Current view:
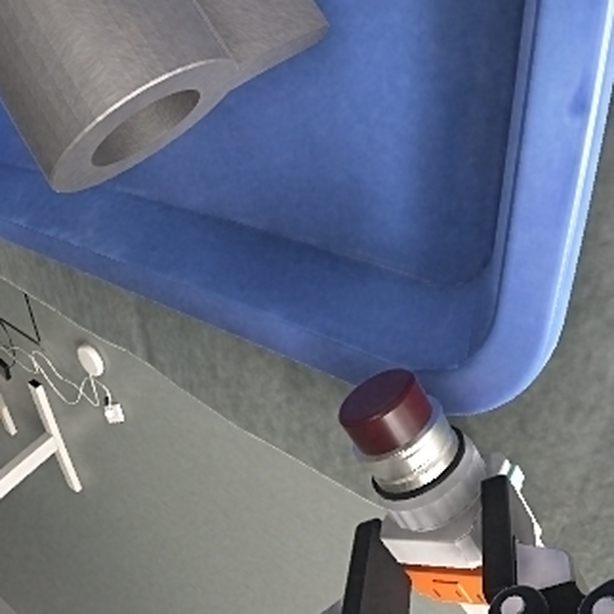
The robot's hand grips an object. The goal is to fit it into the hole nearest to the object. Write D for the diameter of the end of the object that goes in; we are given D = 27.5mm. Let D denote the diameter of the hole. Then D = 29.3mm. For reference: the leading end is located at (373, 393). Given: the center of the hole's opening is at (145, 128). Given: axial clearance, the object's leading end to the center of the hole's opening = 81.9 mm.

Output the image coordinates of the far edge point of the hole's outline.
(156, 140)

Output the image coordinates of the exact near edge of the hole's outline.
(133, 114)

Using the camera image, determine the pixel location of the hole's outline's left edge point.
(93, 165)

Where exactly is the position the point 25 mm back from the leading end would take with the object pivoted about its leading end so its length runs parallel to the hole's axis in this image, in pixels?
(428, 475)

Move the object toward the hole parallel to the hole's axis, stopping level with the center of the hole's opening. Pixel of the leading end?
(183, 100)

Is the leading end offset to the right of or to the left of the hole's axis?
Right

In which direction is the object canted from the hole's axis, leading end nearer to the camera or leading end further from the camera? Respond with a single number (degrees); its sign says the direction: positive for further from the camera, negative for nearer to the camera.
-10.6

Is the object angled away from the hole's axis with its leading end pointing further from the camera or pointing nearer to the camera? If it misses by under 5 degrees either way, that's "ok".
Nearer
